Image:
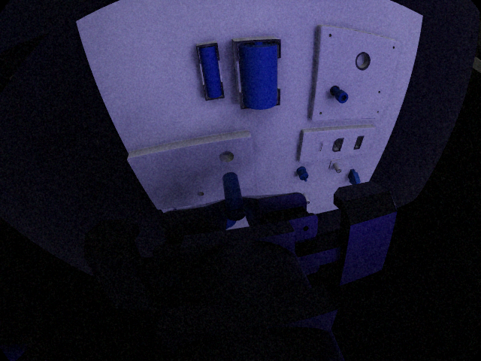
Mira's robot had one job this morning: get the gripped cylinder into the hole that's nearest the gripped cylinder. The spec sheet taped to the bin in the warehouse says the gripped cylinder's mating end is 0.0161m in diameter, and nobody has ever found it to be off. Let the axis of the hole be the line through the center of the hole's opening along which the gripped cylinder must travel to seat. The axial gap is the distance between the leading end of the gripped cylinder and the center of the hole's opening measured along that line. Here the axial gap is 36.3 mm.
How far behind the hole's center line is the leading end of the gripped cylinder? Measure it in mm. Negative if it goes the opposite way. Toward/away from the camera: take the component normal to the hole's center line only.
-2
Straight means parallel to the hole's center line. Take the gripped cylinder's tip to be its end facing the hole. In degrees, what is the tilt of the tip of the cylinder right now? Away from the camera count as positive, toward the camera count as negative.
+5°
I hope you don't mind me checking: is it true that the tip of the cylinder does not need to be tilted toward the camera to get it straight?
No
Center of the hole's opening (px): [226, 157]
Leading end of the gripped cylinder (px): [230, 177]
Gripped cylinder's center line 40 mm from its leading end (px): [234, 207]
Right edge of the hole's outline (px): [233, 156]
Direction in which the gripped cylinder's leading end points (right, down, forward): [-0.14, -0.66, 0.73]
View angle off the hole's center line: 40°
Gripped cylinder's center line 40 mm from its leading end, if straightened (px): [234, 209]
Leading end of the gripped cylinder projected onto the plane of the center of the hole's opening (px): [227, 155]
